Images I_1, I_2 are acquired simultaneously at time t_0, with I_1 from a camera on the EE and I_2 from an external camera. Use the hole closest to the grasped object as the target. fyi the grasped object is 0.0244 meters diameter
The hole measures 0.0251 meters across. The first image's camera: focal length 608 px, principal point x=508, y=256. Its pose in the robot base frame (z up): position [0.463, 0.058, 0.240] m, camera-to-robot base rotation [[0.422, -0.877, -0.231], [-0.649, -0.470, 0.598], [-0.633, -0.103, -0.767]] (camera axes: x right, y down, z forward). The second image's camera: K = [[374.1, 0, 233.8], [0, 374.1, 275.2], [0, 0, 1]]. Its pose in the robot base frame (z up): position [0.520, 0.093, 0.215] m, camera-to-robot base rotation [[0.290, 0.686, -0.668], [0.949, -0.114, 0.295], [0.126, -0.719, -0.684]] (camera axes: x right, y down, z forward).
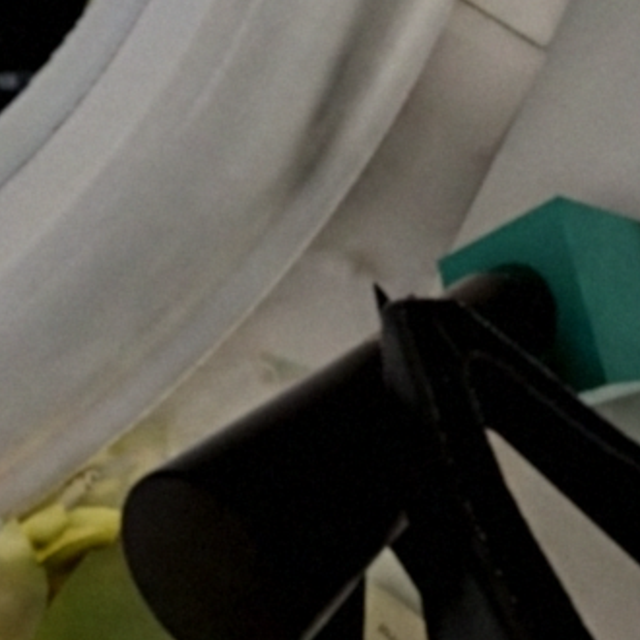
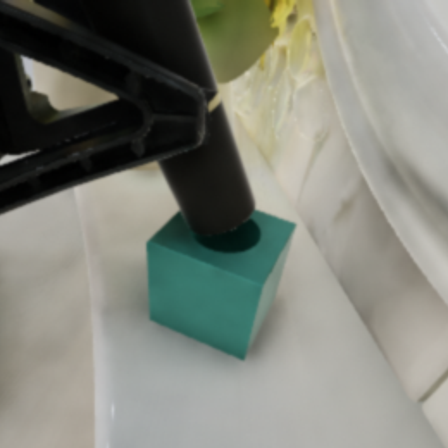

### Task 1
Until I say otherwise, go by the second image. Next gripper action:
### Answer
Tilt the grasped object's tail end 26° right, pivoting on its leading end. Move the grasped object 2.0 mm right and 0.6 mm toward the camera. Then slide it straight in.
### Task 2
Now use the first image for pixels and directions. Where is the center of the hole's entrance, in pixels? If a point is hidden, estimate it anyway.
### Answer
x=509, y=318
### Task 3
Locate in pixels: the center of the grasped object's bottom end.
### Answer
x=494, y=327
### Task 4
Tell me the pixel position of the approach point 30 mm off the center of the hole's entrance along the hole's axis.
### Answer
x=405, y=315
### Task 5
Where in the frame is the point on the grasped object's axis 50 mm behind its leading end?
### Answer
x=347, y=454
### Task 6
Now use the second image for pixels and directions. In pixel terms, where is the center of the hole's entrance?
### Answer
x=225, y=229
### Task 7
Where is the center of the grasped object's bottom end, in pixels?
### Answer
x=221, y=214
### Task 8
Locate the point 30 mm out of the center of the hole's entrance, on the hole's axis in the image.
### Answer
x=236, y=148
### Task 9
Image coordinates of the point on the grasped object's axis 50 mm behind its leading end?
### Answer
x=157, y=55
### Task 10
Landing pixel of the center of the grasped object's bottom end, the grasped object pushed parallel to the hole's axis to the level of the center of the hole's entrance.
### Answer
x=220, y=227
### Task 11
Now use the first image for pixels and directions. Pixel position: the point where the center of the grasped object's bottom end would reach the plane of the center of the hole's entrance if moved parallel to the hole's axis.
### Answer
x=512, y=327
